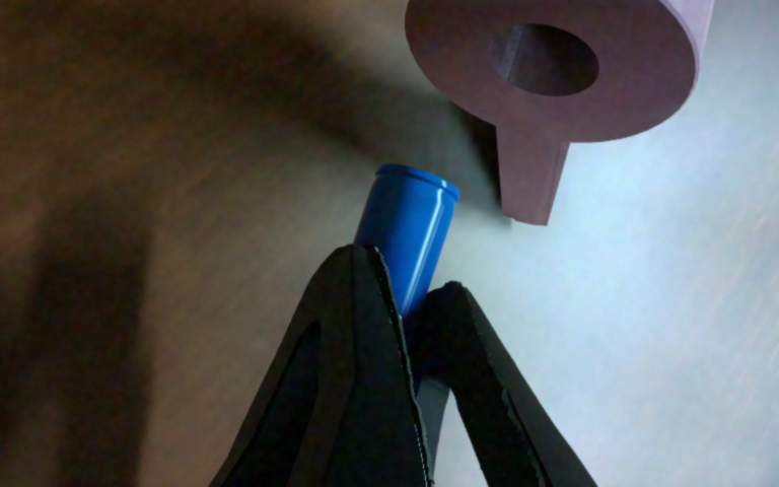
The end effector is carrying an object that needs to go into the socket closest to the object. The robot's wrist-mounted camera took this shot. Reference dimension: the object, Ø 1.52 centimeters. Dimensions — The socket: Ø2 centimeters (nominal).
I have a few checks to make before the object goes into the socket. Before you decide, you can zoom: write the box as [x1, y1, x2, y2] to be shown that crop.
[280, 0, 650, 370]
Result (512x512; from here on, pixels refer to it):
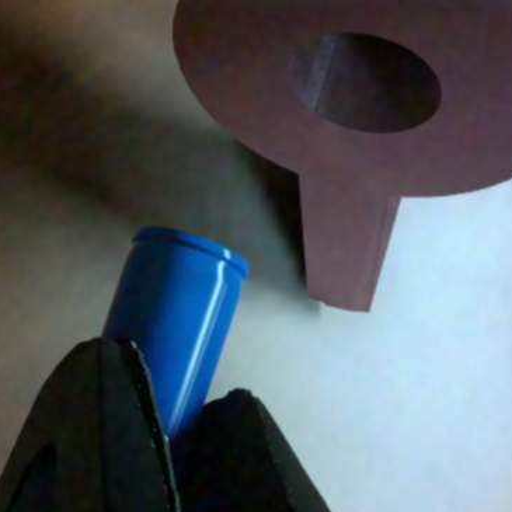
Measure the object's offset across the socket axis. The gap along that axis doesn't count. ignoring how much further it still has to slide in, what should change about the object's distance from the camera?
make it closer
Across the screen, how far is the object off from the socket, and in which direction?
14.1 mm to the left
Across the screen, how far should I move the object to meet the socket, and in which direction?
14.1 mm to the right
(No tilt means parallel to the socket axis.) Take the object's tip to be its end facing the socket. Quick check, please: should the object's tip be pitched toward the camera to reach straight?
No
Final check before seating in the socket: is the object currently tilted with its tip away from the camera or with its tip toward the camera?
It is tilted with its tip 10.3° toward the camera.
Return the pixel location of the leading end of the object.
[191, 250]
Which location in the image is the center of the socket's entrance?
[363, 86]
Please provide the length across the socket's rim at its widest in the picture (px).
156 px
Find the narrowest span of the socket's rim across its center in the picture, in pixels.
96 px
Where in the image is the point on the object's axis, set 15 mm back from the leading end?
[154, 363]
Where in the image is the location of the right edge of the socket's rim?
[437, 109]
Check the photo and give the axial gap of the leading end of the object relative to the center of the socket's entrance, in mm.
27.8 mm
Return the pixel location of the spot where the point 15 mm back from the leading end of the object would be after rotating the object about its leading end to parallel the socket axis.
[153, 357]
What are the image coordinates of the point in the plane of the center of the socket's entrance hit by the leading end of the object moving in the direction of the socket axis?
[254, 74]
